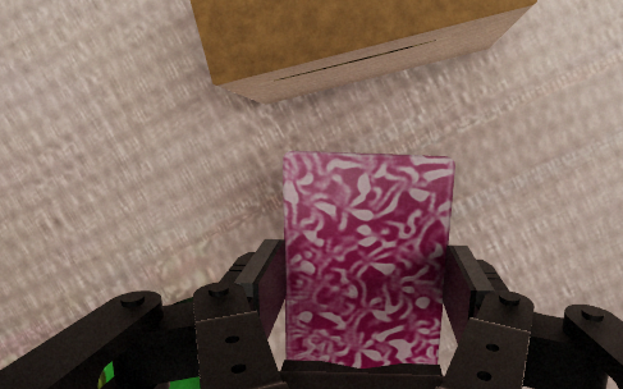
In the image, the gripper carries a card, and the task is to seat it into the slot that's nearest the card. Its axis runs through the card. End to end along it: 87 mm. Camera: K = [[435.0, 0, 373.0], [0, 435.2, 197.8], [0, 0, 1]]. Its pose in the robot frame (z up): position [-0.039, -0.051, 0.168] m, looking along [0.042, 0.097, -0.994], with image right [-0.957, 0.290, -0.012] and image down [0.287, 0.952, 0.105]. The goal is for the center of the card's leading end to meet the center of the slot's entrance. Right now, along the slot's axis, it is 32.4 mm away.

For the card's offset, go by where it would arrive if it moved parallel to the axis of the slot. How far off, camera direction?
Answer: 12.6 mm too close to the camera.
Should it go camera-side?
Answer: No.
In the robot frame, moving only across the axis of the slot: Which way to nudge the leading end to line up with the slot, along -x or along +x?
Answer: -x
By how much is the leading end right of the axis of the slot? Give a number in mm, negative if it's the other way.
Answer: -2.3
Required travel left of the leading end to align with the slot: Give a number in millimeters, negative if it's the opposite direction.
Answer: -2.3
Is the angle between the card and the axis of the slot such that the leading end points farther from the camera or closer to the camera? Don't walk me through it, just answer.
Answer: closer
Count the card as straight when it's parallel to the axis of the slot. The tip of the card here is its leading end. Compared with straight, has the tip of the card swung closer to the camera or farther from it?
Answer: closer
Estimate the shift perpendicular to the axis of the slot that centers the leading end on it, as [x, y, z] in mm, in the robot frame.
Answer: [-2.1, 0.1, -12.6]
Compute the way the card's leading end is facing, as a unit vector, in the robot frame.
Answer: [-0.32, -0.93, 0.16]
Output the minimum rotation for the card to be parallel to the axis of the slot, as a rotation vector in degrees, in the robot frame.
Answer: [9, -1, 16]
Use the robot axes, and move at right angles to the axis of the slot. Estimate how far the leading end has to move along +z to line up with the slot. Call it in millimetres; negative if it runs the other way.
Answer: -12.6
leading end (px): (369, 153)
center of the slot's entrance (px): (354, 61)
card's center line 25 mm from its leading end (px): (366, 225)
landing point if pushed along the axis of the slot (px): (345, 54)
